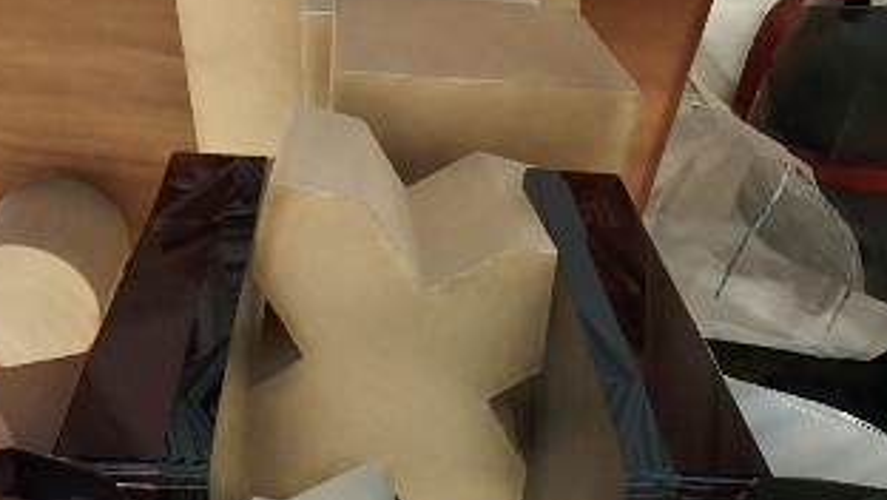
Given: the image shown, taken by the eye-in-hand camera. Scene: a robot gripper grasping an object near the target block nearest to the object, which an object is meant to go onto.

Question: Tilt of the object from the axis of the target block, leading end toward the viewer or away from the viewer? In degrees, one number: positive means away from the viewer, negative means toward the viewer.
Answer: 9

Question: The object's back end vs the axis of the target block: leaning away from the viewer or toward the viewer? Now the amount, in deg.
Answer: Toward, 9°

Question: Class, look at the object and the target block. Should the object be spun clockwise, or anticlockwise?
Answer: anticlockwise

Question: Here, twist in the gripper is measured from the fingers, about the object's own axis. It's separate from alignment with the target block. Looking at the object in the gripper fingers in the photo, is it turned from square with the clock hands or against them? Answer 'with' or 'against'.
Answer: with
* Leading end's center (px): (384, 255)
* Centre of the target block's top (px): (472, 220)
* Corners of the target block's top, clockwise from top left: (332, 68), (648, 90), (589, 345), (318, 334)
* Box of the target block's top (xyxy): [318, 68, 648, 345]
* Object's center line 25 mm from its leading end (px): (396, 380)
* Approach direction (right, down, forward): [-0.07, -0.52, 0.85]
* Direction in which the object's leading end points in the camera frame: [-0.06, -0.38, 0.92]
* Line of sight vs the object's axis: 21°
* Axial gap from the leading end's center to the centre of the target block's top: 0.54 cm
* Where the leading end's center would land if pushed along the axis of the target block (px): (382, 227)
